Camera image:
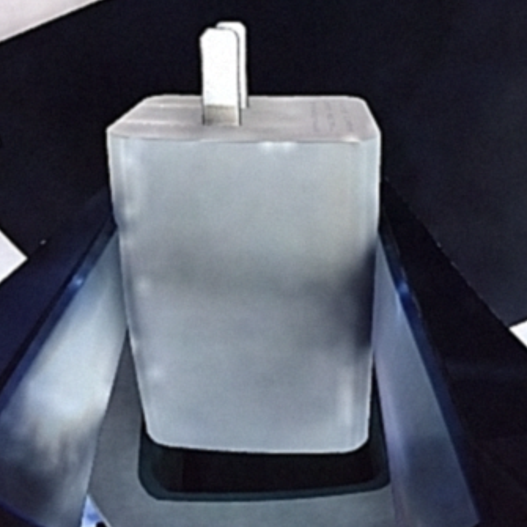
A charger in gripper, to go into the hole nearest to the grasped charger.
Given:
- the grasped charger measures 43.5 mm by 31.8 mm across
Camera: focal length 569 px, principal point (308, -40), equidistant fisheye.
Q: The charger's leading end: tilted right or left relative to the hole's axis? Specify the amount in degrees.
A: Left, 8°
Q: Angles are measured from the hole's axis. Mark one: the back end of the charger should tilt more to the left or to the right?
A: left
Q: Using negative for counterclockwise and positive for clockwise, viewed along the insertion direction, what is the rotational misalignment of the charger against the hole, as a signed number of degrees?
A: +4°
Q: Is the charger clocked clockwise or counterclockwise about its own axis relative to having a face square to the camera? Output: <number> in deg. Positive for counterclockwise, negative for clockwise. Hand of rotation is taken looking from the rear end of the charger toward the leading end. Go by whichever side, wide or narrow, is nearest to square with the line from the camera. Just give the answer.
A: -6
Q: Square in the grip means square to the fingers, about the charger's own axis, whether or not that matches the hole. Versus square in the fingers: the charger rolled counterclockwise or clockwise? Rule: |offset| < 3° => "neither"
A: neither
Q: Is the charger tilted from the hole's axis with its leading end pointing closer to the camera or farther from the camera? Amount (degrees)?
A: Closer, 24°
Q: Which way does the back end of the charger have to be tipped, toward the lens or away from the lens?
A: Toward the lens
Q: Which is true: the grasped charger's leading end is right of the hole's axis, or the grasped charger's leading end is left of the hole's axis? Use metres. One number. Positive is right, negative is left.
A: 0.000
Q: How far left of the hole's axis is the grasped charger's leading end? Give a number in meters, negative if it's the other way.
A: 0.000
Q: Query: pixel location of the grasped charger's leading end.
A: (260, 404)
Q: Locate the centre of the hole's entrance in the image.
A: (265, 415)
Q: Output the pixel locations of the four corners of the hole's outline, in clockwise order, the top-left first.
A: (159, 348), (364, 337), (392, 478), (149, 490)
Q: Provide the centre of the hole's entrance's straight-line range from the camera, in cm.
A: 13.8 cm
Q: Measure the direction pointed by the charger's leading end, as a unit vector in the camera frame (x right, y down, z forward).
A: [0.01, 1.00, -0.03]
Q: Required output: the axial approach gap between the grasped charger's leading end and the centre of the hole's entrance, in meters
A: 0.007 m
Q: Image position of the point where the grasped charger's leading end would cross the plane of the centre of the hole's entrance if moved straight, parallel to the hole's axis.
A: (263, 415)
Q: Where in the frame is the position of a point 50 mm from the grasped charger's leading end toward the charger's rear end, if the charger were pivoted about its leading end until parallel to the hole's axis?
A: (229, 279)
